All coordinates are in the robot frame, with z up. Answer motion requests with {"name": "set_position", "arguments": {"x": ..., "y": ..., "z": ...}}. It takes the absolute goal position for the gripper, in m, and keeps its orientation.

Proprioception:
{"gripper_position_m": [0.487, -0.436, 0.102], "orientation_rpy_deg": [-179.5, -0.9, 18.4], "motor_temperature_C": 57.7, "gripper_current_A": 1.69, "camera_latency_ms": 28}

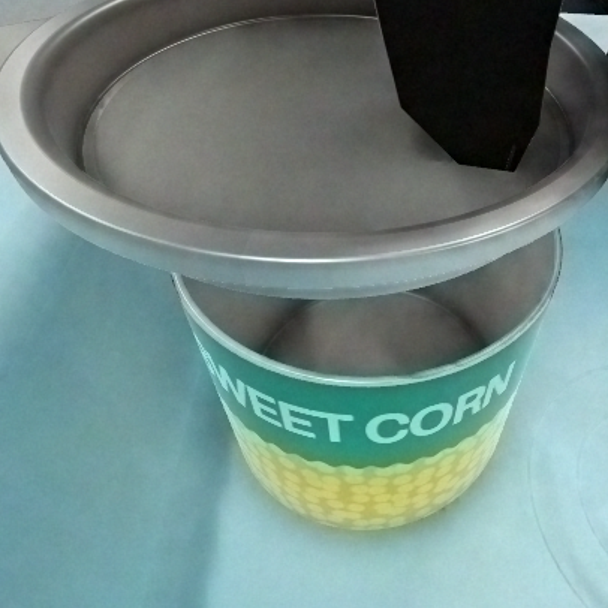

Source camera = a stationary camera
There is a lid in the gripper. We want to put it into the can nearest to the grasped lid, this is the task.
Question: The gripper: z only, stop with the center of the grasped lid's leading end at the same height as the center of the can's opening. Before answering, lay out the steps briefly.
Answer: Now at [0.487, -0.436, 0.102]
Move by [0.000, 0.000, -0.021]
x: 0.487 + 0.000 = 0.487
y: -0.436 + 0.000 = -0.436
z: 0.102 - 0.021 = 0.081
Answer: {"name": "set_position", "arguments": {"x": 0.487, "y": -0.436, "z": 0.081}}

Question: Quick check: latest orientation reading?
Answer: [-179.5, -0.9, 18.4]
